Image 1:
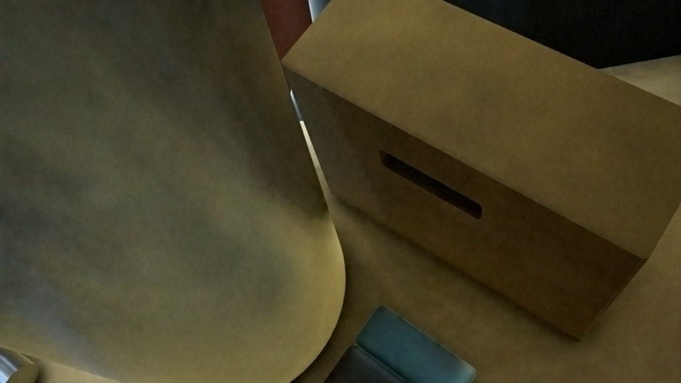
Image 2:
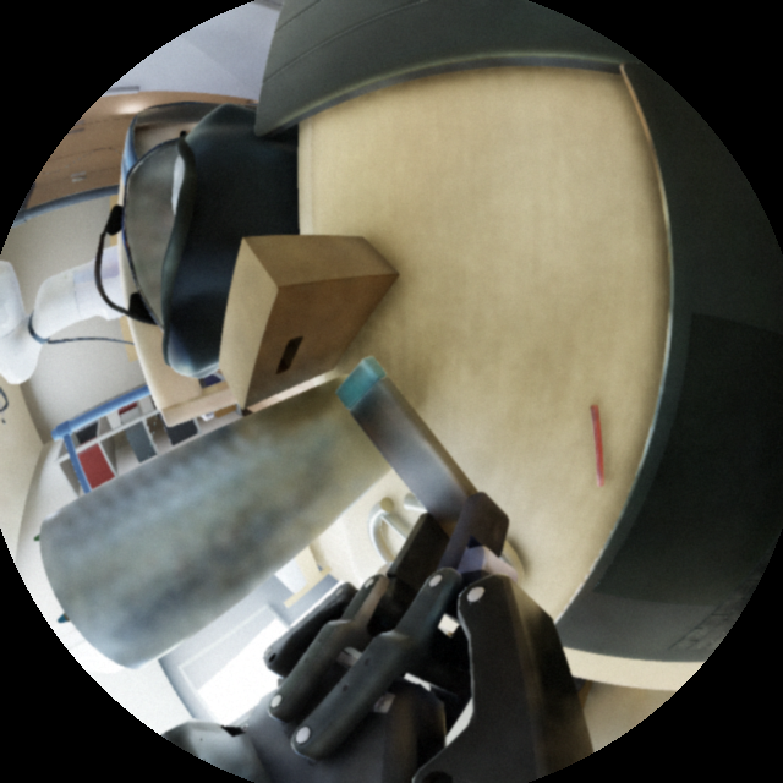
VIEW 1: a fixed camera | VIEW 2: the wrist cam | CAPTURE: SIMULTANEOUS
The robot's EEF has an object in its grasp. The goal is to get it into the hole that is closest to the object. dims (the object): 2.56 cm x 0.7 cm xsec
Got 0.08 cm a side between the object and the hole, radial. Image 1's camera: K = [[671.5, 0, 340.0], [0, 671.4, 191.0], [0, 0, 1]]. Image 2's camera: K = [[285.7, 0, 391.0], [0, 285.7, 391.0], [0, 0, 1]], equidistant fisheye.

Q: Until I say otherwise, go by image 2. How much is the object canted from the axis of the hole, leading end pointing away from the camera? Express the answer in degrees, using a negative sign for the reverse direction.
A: -1
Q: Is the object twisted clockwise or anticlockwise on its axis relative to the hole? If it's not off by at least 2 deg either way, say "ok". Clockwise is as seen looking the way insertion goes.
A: clockwise
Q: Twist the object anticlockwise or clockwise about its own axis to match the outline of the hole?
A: anticlockwise
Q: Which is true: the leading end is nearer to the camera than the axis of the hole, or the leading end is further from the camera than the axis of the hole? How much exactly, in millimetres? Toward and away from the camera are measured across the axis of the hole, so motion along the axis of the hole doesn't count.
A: 7 mm nearer
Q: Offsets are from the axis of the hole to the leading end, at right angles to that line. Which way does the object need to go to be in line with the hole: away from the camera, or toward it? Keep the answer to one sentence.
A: It needs to go away from the camera.
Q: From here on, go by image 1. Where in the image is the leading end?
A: (427, 337)
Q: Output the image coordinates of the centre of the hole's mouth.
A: (429, 184)
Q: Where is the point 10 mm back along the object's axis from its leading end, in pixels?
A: (402, 374)
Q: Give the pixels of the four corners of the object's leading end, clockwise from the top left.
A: (380, 300), (479, 370), (475, 373), (380, 307)
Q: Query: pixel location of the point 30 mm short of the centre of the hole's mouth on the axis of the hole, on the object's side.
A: (353, 291)
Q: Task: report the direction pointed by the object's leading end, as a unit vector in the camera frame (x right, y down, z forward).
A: [0.59, -0.77, 0.25]
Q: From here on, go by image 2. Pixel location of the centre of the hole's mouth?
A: (288, 356)
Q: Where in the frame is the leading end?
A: (352, 374)
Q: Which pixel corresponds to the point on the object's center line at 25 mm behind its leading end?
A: (387, 420)
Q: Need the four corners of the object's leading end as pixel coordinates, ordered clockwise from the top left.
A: (362, 357), (373, 353), (343, 388), (333, 392)
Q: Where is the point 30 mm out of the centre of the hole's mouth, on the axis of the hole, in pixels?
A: (323, 406)
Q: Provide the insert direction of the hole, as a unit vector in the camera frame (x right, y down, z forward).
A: [-0.61, -0.78, 0.12]
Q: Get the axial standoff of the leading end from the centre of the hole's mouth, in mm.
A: 28
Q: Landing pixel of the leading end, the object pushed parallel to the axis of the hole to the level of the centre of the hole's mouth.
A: (316, 327)
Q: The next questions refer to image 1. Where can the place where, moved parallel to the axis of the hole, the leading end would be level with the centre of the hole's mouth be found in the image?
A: (492, 237)
